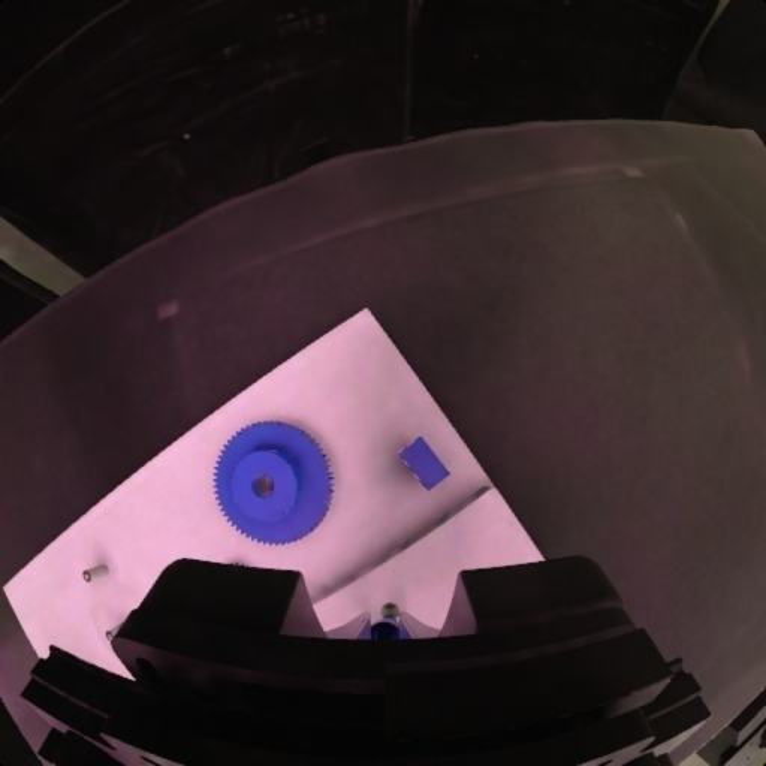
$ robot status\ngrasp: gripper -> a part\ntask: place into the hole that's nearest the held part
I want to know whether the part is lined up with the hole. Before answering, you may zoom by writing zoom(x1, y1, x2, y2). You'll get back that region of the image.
zoom(310, 550, 460, 700)
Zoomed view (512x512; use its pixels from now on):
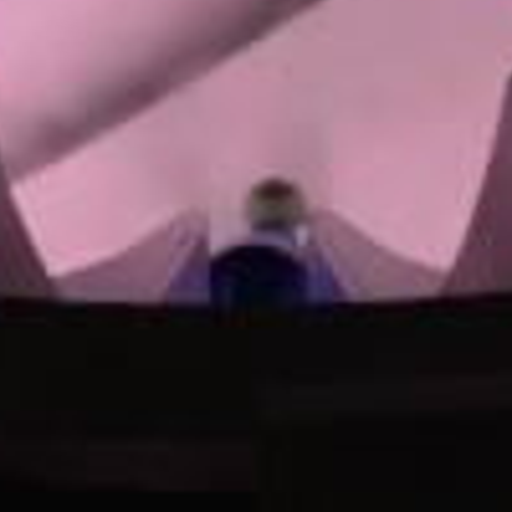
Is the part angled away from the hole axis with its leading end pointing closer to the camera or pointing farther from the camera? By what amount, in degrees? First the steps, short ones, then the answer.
Leading end at (271, 248)
20 mm back along its center line: (259, 280)
If it were straight, that would be at (272, 316)
The difference has a component of 34.3 px closer to the camera
At about 6.76 px/mm, that's 34.3 / 6.76 = 5.1 mm
Its tail end leans asin(5.1 / 20) = 15° that way, so its leading end points farther from the camera
Answer: 15° farther
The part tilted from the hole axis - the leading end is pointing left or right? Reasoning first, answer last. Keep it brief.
Leading end at (271, 248)
20 mm back along its center line: (259, 280)
If it were straight, that would be at (272, 316)
The difference has a component of 12.4 px left
At about 8.35 px/mm, that's 12.4 / 8.35 = 1.5 mm
Its tail end leans asin(1.5 / 20) = 4° that way, so its leading end points right
Answer: Right
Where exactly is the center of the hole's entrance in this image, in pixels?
(274, 208)
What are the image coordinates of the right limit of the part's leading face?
(302, 248)
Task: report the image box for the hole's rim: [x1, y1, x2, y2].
[242, 180, 306, 235]
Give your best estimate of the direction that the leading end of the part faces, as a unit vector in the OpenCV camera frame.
[0.09, 0.42, 0.90]
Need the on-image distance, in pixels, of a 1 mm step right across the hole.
7.1
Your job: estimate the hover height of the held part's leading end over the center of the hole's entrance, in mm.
8.4
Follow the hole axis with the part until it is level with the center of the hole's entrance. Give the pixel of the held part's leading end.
(271, 223)
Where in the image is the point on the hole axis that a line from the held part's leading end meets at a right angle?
(275, 233)
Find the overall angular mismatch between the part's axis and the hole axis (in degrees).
15
